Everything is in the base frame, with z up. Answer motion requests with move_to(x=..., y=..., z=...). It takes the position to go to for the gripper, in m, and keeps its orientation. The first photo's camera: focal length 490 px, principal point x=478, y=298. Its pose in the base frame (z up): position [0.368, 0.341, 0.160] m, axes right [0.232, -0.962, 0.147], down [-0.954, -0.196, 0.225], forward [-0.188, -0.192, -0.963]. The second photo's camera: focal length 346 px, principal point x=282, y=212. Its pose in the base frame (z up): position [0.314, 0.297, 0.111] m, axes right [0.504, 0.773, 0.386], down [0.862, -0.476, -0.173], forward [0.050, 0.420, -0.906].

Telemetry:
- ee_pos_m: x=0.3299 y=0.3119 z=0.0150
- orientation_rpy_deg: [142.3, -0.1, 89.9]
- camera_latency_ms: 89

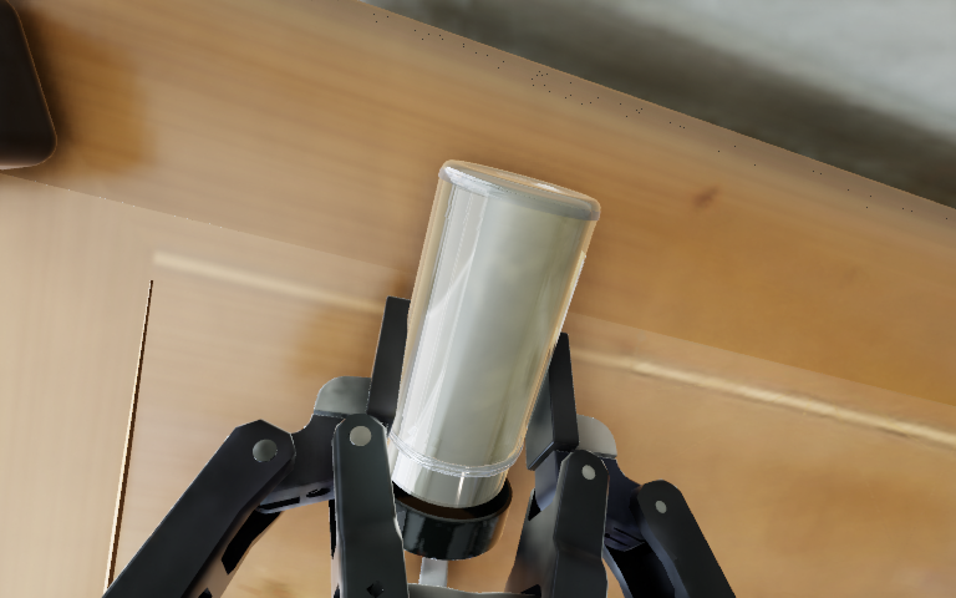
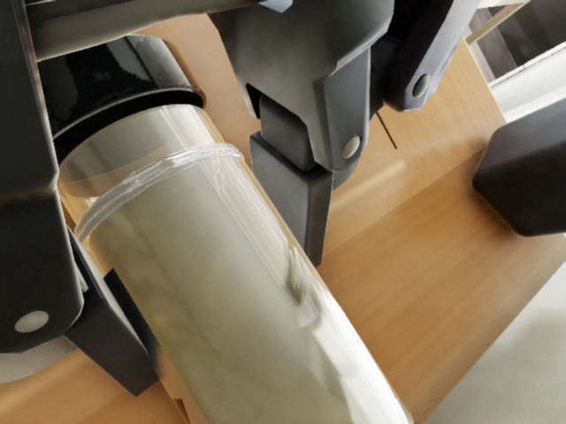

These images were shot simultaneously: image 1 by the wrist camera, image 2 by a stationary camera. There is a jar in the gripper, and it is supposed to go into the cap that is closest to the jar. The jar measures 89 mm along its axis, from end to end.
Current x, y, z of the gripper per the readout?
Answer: x=0.3299 y=0.3119 z=0.0150
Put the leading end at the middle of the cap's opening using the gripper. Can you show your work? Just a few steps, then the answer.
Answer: Now at x=0.3299 y=0.3119 z=0.0150
Move by x=-0.0047 y=-0.0008 z=0.0006
x: 0.3299 - 0.0047 = 0.3252
y: 0.3119 - 0.0008 = 0.3111
z: 0.0150 + 0.0006 = 0.0156
Final answer: move_to(x=0.3252, y=0.3111, z=0.0156)
